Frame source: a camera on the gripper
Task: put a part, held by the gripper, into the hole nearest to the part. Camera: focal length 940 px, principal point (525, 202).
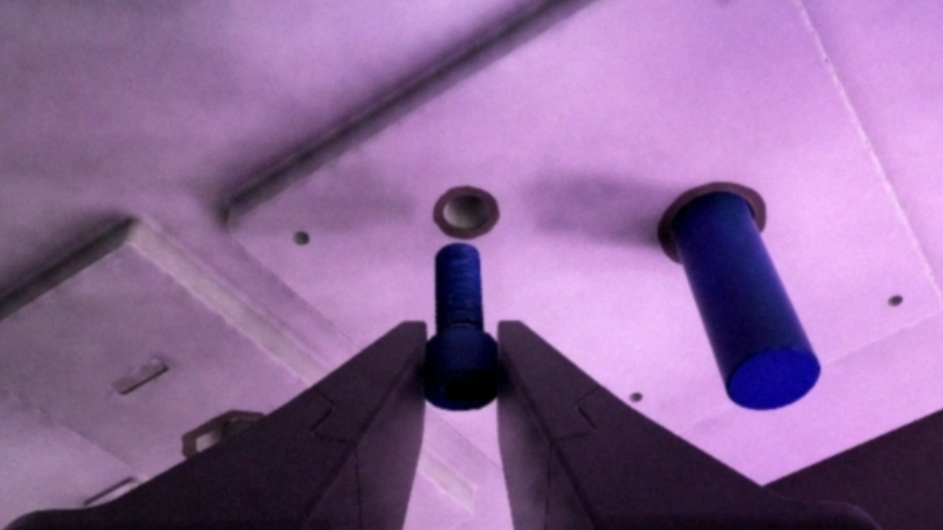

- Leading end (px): (457, 257)
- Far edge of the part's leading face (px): (458, 271)
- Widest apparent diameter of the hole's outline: 46 px
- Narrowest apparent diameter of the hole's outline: 36 px
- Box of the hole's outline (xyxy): [443, 195, 489, 231]
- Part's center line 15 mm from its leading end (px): (459, 325)
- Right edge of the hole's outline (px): (489, 211)
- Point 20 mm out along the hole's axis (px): (472, 285)
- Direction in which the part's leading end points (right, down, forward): [-0.08, -0.72, 0.69]
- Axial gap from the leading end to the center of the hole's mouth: 1.27 cm
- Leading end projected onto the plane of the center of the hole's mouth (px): (454, 213)

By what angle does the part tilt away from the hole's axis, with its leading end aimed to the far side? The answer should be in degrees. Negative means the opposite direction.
-8

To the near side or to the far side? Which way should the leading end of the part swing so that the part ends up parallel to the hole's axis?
Far side

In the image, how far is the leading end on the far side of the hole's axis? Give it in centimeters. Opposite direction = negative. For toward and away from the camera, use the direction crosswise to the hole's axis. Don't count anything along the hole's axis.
-0.02
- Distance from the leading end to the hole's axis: 0.22 cm
